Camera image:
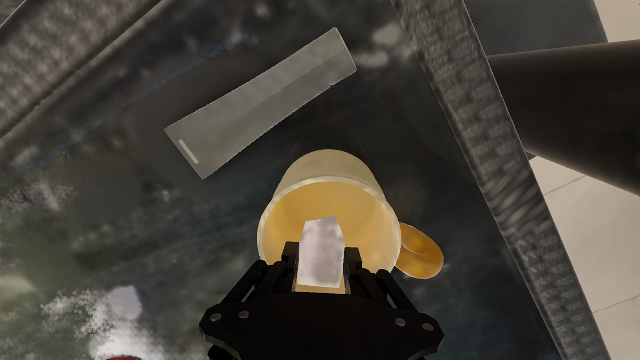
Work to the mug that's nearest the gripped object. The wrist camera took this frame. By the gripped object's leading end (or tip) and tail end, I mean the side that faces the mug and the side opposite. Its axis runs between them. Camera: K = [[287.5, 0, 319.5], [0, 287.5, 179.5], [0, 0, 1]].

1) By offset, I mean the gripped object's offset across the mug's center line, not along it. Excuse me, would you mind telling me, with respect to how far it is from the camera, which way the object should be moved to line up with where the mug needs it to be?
Farther from the camera
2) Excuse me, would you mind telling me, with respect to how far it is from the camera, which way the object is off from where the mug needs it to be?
Too near the camera
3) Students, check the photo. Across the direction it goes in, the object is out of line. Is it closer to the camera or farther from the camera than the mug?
Closer
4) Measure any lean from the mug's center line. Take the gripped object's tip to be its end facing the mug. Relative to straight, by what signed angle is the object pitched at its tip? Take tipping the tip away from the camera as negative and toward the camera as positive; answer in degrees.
+9°
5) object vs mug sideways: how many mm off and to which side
3.8 mm, left
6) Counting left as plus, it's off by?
3.8 mm
